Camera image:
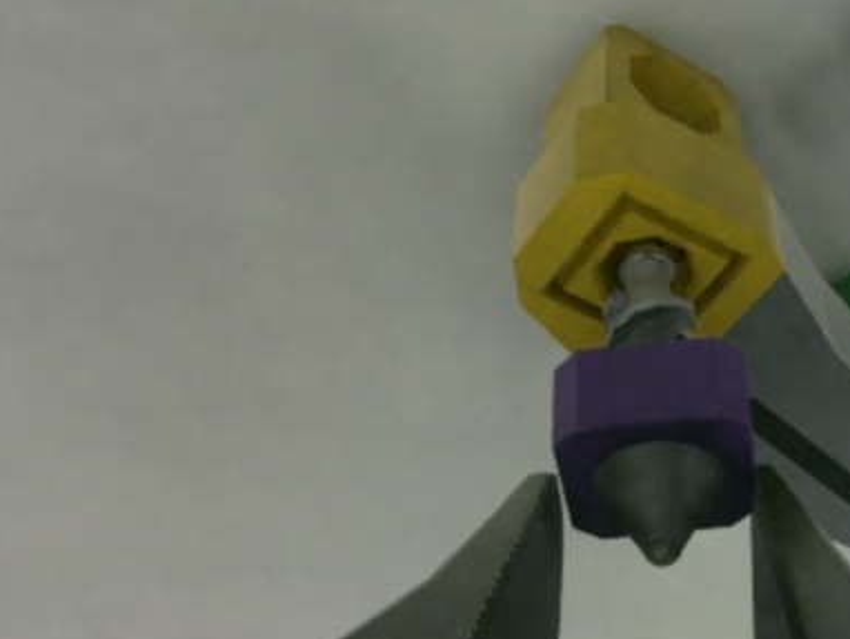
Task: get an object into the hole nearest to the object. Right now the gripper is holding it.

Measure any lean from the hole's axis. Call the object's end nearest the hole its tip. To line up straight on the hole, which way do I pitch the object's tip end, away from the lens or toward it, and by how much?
Away from the lens, 4°
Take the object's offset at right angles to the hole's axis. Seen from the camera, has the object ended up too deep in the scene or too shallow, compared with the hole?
Too shallow
